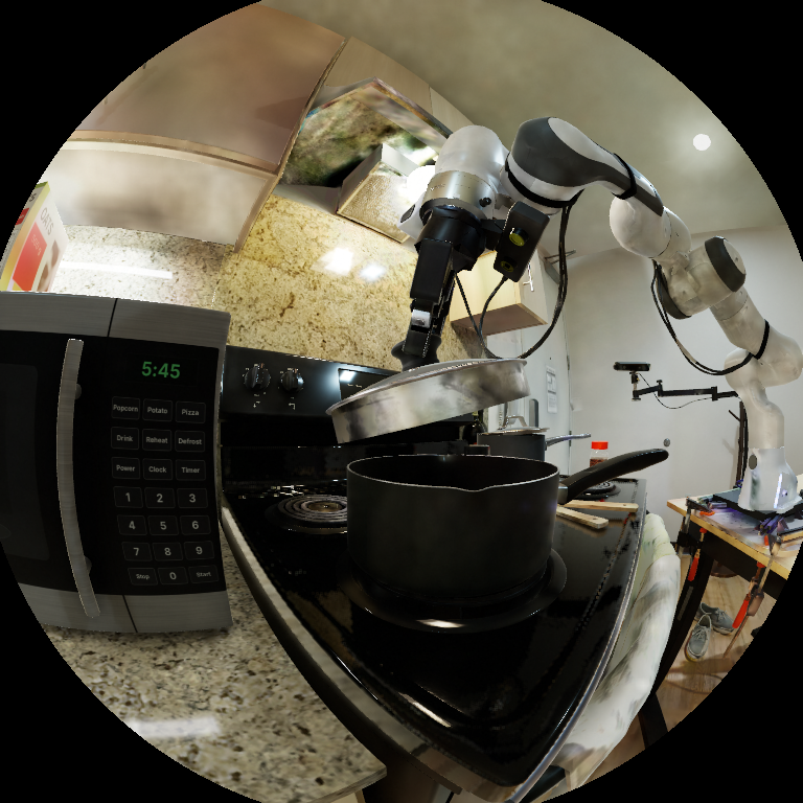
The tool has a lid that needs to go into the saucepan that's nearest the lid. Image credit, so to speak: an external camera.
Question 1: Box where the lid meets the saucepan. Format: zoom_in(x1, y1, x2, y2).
zoom_in(240, 250, 640, 650)
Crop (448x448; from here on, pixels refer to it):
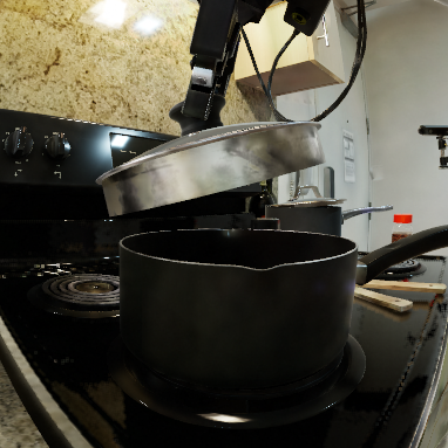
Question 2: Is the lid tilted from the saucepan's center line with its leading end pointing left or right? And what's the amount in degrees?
14 degrees right
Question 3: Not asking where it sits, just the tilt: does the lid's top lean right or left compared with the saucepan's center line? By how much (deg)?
14 degrees left
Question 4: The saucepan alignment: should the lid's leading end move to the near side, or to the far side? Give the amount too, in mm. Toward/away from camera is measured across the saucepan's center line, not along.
Hard to tell from this view: probably between 33 mm to the near side and 3 mm to the near side. A closer look or another angle would help.
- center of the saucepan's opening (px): (239, 242)
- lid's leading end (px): (218, 190)
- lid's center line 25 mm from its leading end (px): (211, 163)
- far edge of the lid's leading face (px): (220, 188)
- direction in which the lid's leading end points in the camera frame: [0.24, 0.97, -0.07]
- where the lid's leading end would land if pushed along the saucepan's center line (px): (217, 240)
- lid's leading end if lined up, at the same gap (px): (240, 190)
